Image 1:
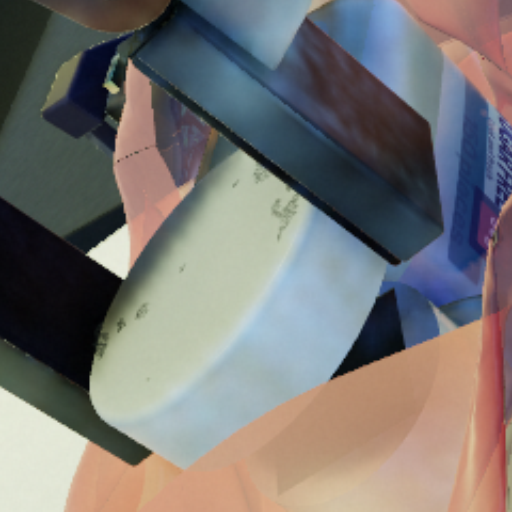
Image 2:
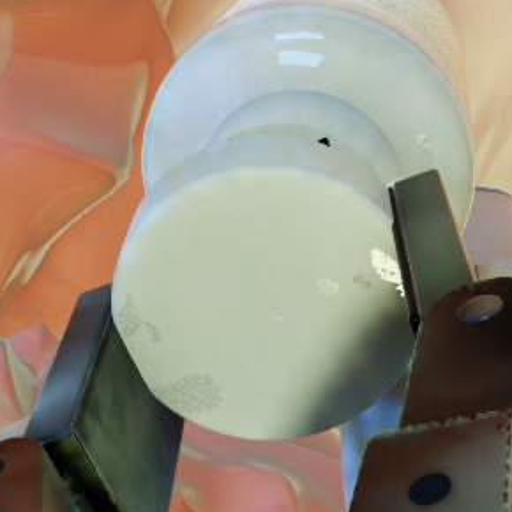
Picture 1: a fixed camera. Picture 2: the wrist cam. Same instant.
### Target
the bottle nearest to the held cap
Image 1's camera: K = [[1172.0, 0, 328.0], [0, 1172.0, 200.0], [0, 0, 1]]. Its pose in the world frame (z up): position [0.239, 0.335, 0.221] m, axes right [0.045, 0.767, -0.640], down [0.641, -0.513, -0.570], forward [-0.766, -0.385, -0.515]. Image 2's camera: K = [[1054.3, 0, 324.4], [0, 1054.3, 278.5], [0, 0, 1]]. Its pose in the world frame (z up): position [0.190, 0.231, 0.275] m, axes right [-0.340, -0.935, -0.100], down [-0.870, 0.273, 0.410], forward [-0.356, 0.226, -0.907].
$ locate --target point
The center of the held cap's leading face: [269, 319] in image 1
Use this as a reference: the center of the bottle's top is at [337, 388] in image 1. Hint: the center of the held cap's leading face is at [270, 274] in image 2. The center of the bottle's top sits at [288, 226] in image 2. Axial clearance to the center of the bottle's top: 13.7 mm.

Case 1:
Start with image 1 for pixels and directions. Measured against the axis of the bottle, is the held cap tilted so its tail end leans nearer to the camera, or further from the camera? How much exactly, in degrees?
further, 7 degrees
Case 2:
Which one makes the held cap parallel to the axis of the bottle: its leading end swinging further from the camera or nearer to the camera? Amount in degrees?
further, 7 degrees
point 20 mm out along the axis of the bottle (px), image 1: [225, 302]
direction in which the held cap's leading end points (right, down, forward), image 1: [0.71, 0.57, 0.41]
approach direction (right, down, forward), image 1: [0.64, 0.57, 0.52]
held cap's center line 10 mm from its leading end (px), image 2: [268, 309]
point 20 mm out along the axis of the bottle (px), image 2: [267, 283]
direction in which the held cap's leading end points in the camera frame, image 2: [-0.02, -0.45, 0.89]
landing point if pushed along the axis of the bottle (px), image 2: [284, 236]
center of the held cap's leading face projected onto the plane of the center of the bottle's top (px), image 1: [343, 376]
